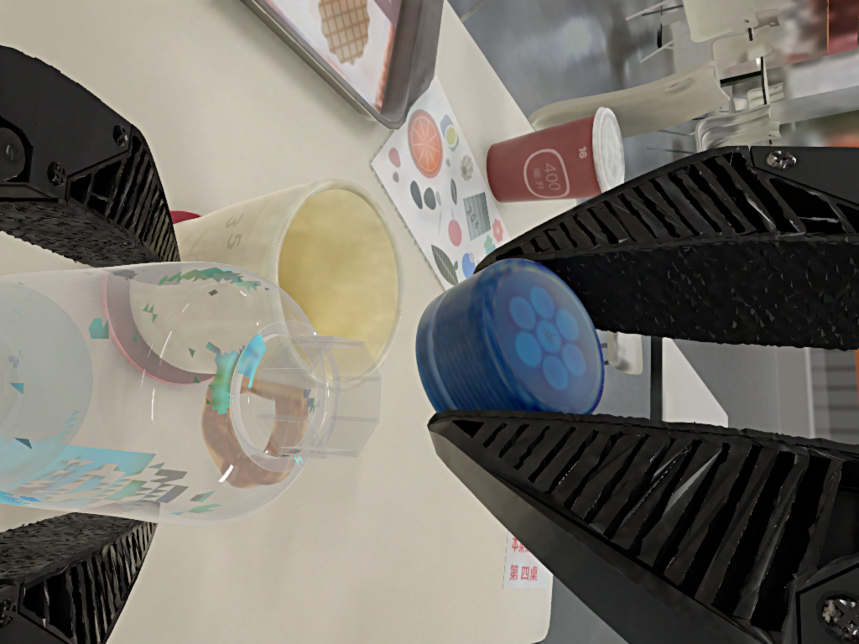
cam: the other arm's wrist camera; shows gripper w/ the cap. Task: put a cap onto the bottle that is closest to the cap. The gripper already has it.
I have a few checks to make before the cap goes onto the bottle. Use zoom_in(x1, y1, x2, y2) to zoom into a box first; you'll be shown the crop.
zoom_in(200, 180, 650, 630)
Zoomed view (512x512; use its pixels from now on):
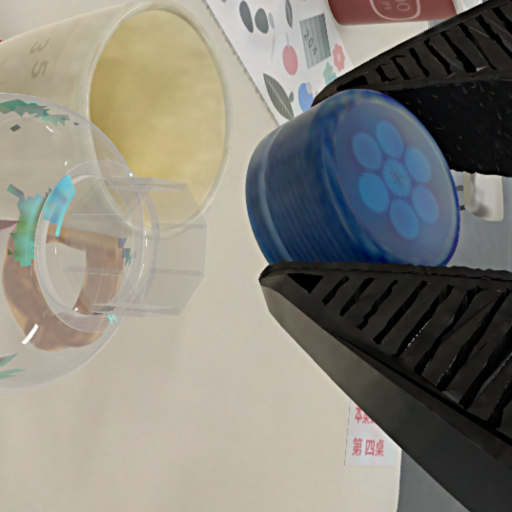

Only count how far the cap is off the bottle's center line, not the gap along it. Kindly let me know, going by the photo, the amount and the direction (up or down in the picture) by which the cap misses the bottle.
Up, 6.0 mm

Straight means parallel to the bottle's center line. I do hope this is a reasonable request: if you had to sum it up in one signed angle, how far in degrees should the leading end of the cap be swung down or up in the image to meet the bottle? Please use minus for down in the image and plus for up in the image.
+18°

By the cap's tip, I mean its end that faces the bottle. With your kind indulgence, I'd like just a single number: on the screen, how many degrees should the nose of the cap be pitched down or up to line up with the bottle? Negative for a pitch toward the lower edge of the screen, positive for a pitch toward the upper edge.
+18°

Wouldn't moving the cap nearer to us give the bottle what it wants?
Yes

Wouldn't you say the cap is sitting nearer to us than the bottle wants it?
No

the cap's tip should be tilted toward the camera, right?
yes

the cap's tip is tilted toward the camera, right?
no

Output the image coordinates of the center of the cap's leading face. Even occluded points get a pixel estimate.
(321, 214)

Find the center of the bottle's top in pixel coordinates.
(166, 247)

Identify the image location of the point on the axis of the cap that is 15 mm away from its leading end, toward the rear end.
(389, 181)

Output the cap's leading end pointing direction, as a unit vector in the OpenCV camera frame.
[-0.61, 0.37, 0.70]

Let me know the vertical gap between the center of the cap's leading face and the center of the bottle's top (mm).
29.2 mm

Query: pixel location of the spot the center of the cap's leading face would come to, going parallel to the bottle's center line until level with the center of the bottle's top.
(177, 214)
